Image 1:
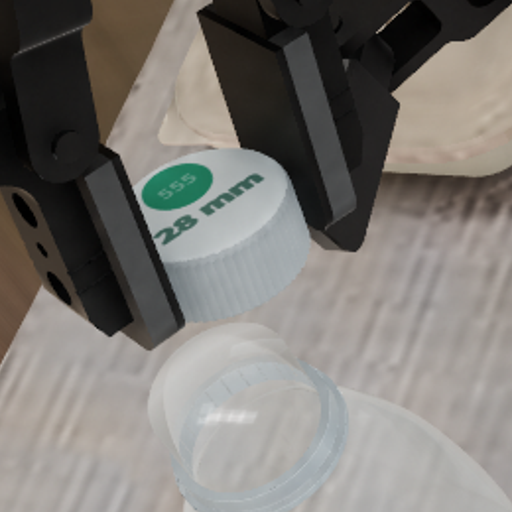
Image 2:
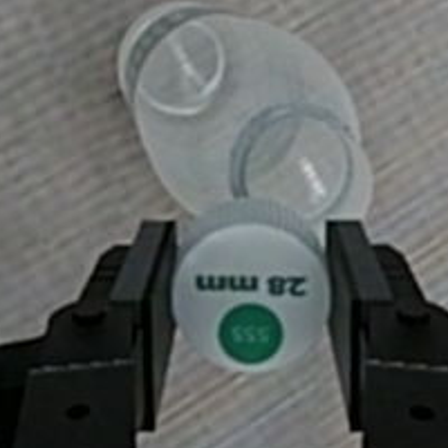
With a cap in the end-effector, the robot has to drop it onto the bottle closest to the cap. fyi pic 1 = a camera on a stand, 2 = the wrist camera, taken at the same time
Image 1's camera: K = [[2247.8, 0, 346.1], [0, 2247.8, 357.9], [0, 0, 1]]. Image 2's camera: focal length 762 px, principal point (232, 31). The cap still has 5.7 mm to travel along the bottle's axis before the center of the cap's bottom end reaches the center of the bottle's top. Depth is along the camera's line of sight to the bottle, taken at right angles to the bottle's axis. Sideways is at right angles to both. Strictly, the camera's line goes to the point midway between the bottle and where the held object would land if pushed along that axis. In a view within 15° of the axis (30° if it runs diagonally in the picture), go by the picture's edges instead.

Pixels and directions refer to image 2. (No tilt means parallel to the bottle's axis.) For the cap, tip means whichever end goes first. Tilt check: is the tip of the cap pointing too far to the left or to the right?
right

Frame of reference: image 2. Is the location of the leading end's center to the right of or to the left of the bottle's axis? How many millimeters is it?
15.8 mm left

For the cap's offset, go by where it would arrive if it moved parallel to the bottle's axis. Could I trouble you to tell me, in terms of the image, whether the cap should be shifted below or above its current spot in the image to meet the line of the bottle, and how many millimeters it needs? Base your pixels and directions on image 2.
Above, 14.6 mm

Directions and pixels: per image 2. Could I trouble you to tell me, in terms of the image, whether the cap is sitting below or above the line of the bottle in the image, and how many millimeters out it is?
Below, 14.6 mm

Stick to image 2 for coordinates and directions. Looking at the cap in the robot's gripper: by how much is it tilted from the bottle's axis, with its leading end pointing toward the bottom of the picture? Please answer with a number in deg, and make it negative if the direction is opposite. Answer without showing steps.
-3.5

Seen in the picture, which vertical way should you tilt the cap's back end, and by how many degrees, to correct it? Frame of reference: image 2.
Up, 3.5°
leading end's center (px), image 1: (222, 262)
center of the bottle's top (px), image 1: (219, 386)
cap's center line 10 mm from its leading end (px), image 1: (205, 216)
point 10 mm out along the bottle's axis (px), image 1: (193, 352)
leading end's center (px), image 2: (250, 268)
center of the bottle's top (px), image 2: (316, 187)
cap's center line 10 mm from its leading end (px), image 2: (251, 290)
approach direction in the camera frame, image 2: [-0.21, -0.05, 0.98]
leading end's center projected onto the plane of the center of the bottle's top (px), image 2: (244, 259)
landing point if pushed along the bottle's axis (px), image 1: (235, 282)

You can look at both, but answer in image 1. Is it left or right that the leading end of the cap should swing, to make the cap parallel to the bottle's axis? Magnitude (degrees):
12.0° right

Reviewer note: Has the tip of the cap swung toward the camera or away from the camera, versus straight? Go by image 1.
The tip has swung 6.3° toward the camera.

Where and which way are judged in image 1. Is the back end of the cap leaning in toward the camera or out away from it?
away

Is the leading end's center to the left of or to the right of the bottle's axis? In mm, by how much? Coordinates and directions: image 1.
12.4 mm right

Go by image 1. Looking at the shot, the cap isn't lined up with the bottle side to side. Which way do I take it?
Left
